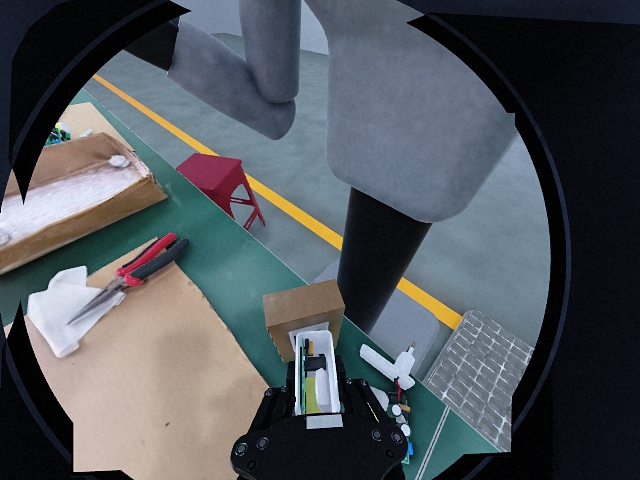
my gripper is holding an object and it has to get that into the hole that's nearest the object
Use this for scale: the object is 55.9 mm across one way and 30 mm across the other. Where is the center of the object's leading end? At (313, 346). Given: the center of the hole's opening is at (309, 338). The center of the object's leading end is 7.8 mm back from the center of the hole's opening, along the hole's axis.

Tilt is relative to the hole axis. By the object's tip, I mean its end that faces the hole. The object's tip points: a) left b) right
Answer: b
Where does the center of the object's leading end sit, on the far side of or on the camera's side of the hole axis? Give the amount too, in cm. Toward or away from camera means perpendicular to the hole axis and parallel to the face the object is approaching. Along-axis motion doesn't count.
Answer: Can't tell exactly from this view: somewhere between 0.3 cm to the camera's side and 1.0 cm to the far side. I'd look again from closer, or from another side.
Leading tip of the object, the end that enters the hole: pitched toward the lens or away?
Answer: Away
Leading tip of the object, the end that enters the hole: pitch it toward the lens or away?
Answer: Toward the lens
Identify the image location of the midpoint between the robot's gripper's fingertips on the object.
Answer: (315, 366)
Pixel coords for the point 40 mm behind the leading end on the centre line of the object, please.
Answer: (316, 397)
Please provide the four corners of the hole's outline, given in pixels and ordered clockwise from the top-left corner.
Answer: (291, 332), (326, 323), (324, 343), (296, 351)
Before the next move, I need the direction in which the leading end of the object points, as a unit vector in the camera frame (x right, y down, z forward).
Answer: [-0.07, -0.62, 0.78]
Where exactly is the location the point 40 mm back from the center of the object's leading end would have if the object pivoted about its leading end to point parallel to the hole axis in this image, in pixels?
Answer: (325, 397)
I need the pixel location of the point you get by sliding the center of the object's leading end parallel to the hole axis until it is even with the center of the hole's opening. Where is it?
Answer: (312, 337)
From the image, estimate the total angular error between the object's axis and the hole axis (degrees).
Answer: 15°
